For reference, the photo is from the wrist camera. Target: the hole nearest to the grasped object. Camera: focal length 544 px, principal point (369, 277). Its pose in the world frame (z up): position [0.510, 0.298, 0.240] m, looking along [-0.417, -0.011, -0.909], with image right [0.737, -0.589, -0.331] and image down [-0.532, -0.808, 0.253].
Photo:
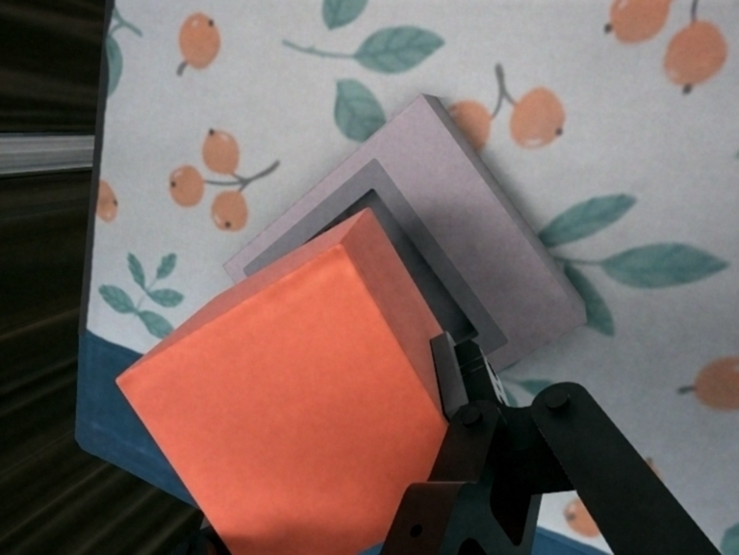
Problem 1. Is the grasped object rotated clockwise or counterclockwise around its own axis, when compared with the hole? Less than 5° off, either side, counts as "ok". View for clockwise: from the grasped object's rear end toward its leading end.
Clockwise
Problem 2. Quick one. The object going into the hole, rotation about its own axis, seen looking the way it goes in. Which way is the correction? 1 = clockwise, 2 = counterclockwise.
2
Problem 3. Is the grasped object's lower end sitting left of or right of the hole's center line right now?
Right
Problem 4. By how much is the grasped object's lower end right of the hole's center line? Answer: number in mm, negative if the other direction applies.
7
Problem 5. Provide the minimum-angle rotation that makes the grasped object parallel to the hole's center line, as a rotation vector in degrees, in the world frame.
[-8, -12, 0]
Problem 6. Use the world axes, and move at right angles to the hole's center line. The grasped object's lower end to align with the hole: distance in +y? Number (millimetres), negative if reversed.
3
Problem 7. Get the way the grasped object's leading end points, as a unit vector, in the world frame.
[-0.20, 0.14, -0.97]
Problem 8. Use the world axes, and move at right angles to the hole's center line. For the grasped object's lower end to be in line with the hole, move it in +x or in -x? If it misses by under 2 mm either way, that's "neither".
-x
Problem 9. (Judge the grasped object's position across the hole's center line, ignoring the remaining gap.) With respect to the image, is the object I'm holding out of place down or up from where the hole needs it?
up
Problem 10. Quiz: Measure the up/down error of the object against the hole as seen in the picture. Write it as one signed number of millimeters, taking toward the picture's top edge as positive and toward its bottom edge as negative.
+2 mm
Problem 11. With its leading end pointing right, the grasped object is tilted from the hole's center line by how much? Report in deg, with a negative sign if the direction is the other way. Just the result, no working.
-14
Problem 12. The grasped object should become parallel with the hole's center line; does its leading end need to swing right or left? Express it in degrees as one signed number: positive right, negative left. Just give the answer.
14
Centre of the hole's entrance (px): (363, 305)
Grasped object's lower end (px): (339, 340)
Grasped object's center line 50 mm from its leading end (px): (313, 409)
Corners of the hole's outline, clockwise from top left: (260, 278), (372, 187), (480, 335), (356, 409)
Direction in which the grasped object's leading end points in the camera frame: [0.09, -0.26, 0.96]
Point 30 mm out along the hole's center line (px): (337, 329)
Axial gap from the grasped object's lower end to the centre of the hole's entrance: 44 mm
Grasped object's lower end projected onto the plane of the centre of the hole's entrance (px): (379, 303)
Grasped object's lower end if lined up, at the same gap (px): (321, 342)
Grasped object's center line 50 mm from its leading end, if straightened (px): (270, 406)
